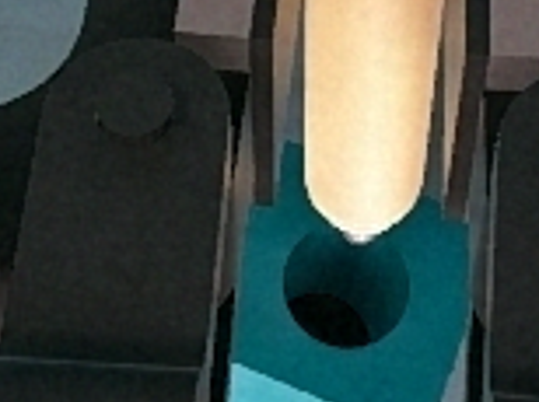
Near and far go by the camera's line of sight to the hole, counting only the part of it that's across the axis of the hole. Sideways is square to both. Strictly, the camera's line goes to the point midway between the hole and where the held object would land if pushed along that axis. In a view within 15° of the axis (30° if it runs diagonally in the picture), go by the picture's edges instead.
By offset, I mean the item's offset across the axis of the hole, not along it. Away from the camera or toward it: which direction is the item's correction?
Toward the camera.
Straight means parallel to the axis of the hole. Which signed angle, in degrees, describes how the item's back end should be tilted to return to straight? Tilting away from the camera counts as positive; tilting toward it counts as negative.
-10°
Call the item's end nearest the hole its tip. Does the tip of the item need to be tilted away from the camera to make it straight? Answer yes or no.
yes
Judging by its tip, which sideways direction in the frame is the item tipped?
Right
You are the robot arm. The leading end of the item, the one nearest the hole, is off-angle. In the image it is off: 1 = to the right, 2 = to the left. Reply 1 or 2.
1
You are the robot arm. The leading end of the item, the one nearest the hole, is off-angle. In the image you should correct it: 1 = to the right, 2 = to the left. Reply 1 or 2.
2
